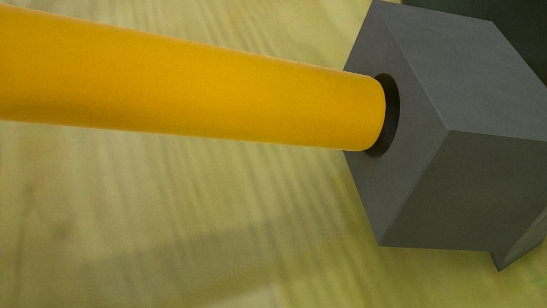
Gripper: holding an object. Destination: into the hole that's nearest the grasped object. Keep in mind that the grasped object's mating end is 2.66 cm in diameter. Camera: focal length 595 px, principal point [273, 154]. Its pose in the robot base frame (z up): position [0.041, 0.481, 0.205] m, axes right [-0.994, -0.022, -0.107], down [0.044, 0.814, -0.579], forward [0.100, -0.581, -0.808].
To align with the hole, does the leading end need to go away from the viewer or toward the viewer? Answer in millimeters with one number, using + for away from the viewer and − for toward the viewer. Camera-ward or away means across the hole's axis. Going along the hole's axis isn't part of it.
-2.5
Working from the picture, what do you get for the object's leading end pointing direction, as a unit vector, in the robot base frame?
[-0.90, -0.13, -0.43]
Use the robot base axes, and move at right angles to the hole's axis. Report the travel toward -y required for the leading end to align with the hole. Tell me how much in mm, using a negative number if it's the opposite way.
-1.6
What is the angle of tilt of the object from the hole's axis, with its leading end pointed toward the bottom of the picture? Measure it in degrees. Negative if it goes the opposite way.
1
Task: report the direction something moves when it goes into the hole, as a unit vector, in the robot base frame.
[-0.91, -0.13, -0.40]
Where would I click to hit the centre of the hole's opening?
[377, 115]
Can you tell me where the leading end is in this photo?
[369, 114]
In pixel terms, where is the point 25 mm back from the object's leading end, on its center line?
[298, 104]
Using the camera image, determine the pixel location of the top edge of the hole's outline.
[383, 72]
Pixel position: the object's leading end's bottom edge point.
[364, 150]
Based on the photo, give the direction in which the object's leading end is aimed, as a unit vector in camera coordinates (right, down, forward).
[0.94, 0.10, 0.33]
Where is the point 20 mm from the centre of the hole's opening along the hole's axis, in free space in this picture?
[320, 108]
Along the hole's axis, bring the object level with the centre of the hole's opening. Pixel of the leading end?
[374, 115]
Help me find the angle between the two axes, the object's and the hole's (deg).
1
